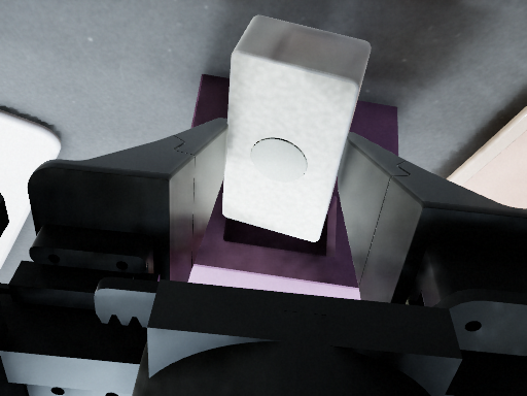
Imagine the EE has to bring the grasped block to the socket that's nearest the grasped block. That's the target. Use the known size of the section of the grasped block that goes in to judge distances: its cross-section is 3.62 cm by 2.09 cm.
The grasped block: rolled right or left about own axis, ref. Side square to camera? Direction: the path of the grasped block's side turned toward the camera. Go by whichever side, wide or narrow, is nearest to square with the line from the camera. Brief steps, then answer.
Across its leading end, its midline runs from (230, 196) to (323, 223)
Square to the camera, that would run from (229, 201) to (324, 217)
So it's rolled about 8° left
=> left

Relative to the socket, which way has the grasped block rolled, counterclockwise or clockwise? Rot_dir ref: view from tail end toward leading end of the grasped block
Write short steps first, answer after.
Across its leading end, its midline runs from (230, 196) to (323, 223)
Matched to the socket, that would run from (228, 204) to (324, 215)
So it's rolled about 12° clockwise
=> clockwise

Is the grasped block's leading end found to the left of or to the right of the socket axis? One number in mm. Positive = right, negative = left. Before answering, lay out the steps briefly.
Leading end at (276, 209), socket at (282, 217)
Gap along the axis ≈ 4.8 mm
Pushed straight in, it lands at (274, 215)
Its miss has a component of 7.7 px left
Scale that way ≈ 2.65 px/mm
Offset = 7.7 / 2.65 = 2.9 mm
=> -2.9

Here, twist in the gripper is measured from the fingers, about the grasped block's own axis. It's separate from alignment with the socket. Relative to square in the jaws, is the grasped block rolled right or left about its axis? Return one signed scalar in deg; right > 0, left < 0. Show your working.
Across its leading end, its midline runs from (230, 196) to (323, 223)
Square in the fingers, that would run from (228, 204) to (324, 215)
So it's rolled about 13° left
=> -13

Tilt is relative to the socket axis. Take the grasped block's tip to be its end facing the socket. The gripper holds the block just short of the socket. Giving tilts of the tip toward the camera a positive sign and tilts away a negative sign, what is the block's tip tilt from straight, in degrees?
+11°

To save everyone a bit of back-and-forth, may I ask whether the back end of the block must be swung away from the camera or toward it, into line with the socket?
Toward

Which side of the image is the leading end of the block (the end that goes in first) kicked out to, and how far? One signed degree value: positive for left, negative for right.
-6°

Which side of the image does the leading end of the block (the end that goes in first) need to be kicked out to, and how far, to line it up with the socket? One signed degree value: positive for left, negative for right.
6°

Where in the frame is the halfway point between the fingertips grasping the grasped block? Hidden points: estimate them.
(289, 135)

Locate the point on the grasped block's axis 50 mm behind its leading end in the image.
(294, 103)

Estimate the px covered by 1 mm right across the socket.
2.7

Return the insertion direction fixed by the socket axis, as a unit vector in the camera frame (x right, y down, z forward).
[-0.14, 0.49, 0.86]

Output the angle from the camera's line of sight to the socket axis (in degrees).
29°

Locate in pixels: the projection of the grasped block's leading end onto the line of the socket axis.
(284, 211)

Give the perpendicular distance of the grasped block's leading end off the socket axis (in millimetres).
2.9 mm
